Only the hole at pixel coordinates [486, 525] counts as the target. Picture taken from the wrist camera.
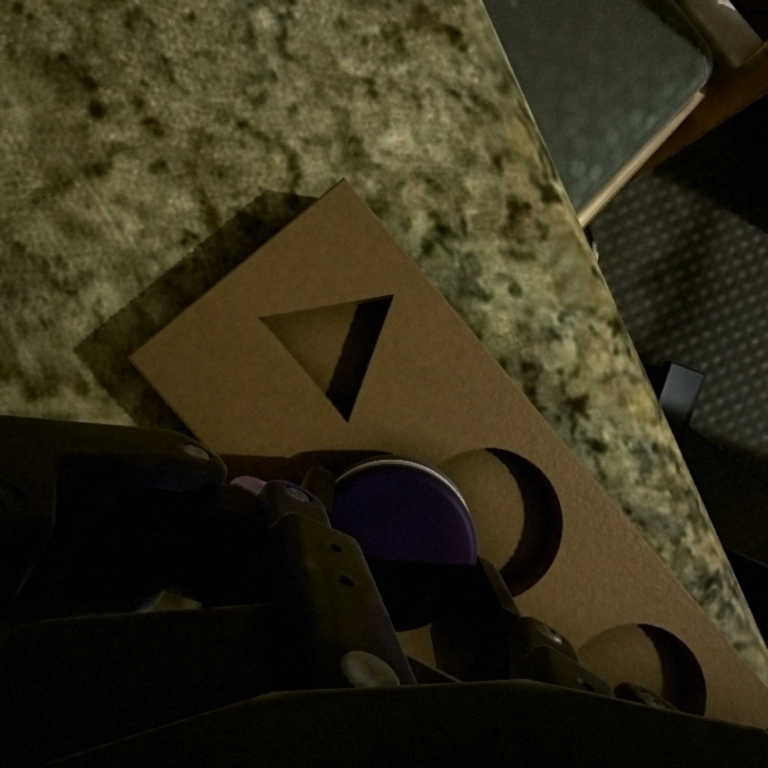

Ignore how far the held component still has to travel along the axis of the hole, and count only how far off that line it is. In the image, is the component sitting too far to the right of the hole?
No
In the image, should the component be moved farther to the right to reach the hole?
Yes
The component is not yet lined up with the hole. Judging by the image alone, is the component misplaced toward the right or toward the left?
Toward the left
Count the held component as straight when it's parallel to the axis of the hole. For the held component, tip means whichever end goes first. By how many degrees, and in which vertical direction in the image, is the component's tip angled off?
5° up
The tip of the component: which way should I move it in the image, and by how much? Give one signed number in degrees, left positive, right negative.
4°
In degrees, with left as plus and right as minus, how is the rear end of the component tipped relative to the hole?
+4°
